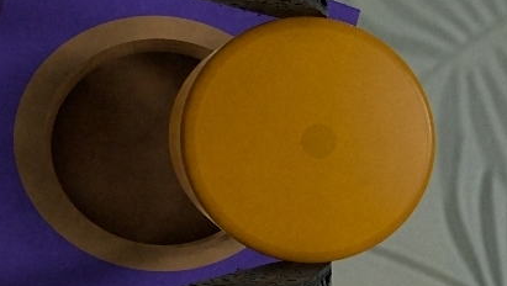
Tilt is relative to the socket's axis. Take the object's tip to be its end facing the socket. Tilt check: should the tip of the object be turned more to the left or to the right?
right
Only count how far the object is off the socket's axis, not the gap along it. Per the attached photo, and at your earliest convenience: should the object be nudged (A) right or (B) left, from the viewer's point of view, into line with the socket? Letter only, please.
B
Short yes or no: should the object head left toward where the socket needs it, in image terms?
Yes
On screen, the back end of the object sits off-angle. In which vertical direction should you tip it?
Up
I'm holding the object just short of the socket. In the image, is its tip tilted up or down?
Up
